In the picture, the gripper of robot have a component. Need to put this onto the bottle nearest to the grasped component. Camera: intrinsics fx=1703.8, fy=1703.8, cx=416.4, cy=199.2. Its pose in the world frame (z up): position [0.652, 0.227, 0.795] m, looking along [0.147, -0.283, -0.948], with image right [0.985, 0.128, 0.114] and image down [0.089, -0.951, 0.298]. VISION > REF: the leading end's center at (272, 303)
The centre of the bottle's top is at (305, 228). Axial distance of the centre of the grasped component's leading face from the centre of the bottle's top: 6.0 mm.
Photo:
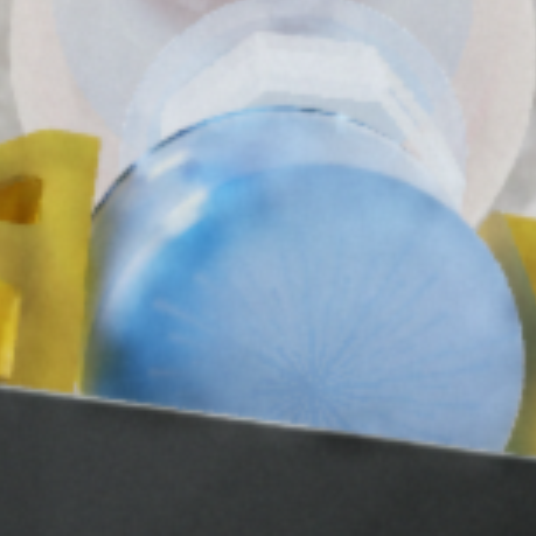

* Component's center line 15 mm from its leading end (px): (303, 369)
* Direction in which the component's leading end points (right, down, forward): [-0.22, -0.25, 0.94]
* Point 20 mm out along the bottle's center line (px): (320, 317)
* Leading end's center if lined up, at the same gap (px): (309, 252)
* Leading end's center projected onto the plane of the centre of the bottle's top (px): (270, 277)
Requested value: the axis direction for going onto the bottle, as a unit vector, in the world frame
[0.00, 0.00, -1.00]
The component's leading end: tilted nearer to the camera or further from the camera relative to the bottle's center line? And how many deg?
Further, 1.7 degrees
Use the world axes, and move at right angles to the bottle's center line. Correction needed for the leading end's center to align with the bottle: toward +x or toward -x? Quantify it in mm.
+x, 2.4 mm
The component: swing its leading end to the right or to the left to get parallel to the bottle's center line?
Right
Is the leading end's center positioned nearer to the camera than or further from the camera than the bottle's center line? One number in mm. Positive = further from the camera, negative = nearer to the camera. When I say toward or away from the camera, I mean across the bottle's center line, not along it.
3.8
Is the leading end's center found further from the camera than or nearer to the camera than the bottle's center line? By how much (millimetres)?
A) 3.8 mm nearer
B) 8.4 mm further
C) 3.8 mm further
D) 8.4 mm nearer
C
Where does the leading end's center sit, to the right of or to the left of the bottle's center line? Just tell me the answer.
Left
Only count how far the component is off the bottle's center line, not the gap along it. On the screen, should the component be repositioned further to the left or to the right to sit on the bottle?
It should be repositioned further to the right.
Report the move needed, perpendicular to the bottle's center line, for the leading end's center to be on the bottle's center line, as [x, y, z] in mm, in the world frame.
[2.4, 4.5, 0.0]
